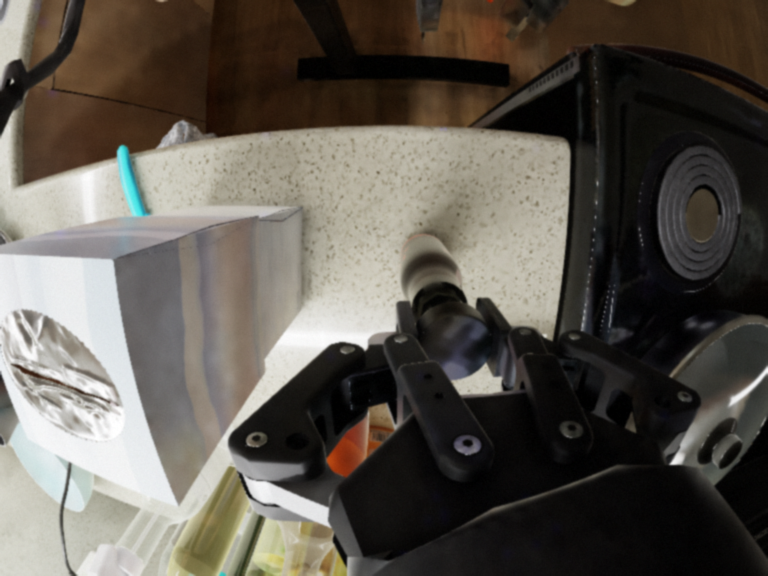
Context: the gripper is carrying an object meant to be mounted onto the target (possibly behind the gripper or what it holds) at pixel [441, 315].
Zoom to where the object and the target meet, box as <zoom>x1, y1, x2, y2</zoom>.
<zoom>370, 250, 510, 390</zoom>
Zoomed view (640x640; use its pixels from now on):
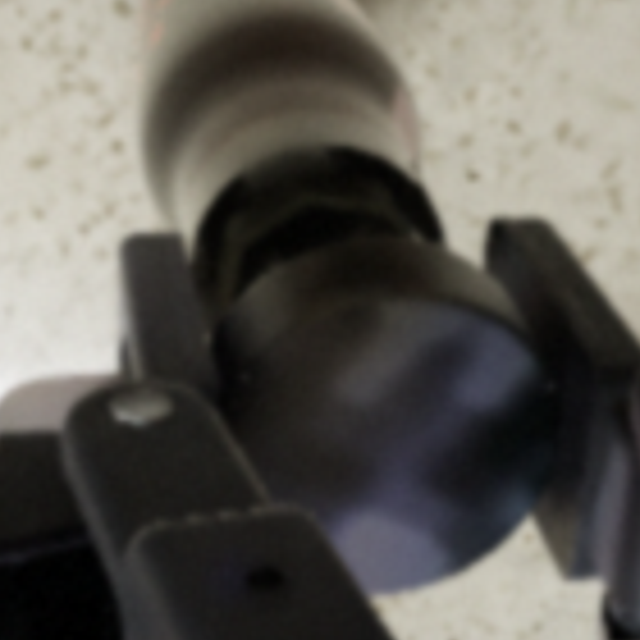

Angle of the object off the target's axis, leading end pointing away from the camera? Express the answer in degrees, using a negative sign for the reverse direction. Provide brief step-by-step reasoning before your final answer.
If it were straight, the object would be seen about 25° from end-on
It's seen about 33° from end-on
Its back end leans 33 - 25 = 8° farther from the camera, so its leading end points closer to the camera
Answer: -8

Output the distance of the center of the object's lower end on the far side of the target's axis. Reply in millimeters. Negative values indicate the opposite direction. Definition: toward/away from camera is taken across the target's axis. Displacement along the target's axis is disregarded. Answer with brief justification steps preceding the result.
Leading end at (363, 386), target at (328, 298)
Gap along the axis ≈ 39.8 mm
Pushed straight on, it lands at (320, 250)
Its miss has a component of 48.3 px closer to the camera
Scale that way ≈ 7.93 px/mm
Offset = 48.3 / 7.93 = 6.1 mm
Answer: -6.1

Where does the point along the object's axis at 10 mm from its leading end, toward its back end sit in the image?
(384, 443)

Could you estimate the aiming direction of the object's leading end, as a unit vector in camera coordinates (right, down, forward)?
[-0.03, -0.40, 0.91]

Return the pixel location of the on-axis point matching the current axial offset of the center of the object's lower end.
(372, 443)

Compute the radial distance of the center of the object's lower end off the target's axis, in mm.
6.1
